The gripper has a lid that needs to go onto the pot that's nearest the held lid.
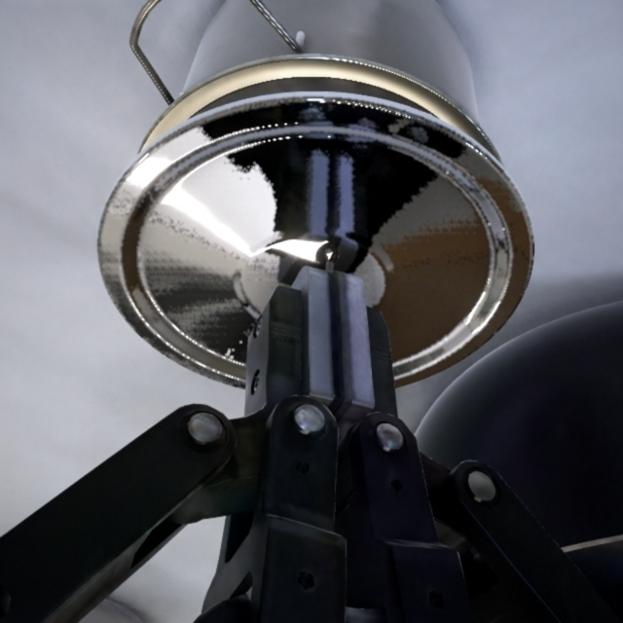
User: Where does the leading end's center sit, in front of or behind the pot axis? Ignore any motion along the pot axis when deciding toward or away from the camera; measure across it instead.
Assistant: in front
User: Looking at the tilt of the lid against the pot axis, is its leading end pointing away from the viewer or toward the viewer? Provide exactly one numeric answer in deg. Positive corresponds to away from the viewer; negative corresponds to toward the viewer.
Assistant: -3.0
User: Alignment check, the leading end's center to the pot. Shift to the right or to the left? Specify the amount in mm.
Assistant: 0.3 mm left
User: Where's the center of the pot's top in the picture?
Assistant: (318, 234)
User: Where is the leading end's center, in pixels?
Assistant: (315, 275)
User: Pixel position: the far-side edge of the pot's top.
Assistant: (306, 354)
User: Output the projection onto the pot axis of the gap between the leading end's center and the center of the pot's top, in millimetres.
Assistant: 19.7
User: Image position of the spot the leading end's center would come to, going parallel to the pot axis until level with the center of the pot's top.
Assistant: (320, 221)
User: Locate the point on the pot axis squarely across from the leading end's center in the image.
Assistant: (312, 288)
